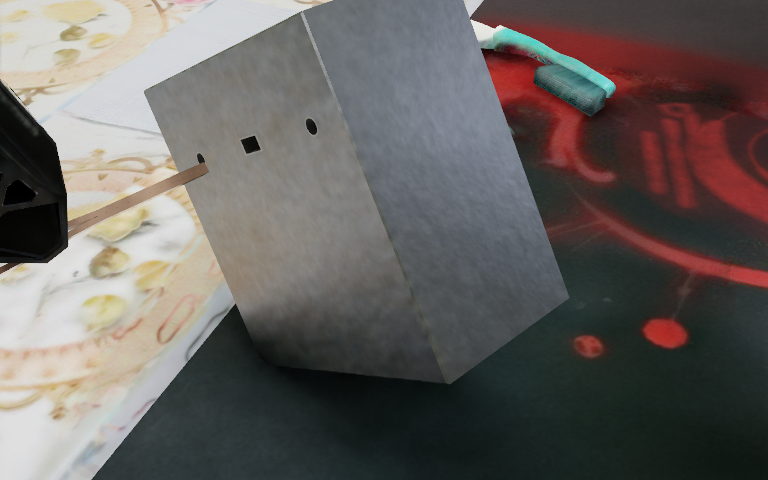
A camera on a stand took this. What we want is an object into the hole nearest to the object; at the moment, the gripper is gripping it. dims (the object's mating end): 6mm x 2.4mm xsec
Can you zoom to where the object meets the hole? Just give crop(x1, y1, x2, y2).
crop(60, 70, 290, 300)
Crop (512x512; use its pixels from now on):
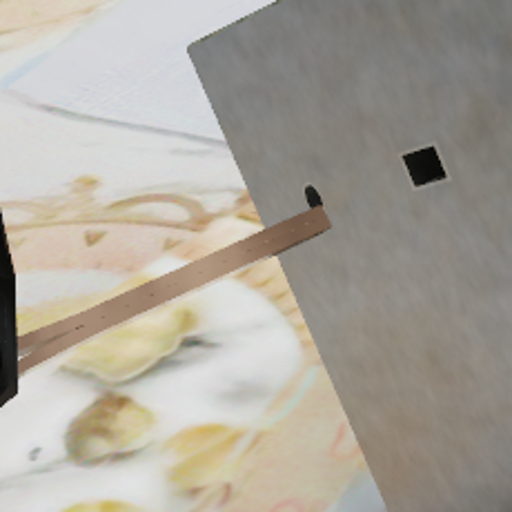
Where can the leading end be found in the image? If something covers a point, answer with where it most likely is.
(321, 219)
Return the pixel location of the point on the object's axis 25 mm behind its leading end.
(101, 320)
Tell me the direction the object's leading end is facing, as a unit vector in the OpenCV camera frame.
[0.73, -0.43, 0.54]
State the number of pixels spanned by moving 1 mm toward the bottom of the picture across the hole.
9.7
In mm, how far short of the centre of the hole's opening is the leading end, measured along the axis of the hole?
13.1 mm
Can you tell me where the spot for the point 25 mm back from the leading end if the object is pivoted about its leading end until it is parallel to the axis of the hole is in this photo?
(101, 315)
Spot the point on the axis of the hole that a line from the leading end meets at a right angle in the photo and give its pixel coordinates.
(320, 212)
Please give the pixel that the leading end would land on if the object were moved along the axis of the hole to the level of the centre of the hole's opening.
(425, 174)
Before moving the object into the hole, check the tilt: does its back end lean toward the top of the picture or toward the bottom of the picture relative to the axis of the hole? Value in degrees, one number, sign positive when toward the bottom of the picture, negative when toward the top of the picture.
1
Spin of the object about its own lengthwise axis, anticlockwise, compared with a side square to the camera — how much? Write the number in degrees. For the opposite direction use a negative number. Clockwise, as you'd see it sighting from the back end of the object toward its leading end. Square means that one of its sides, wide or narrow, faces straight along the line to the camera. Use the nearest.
4
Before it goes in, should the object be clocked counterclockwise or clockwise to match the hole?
clockwise
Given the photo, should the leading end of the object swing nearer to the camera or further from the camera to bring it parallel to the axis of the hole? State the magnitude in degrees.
Further, 1 degree
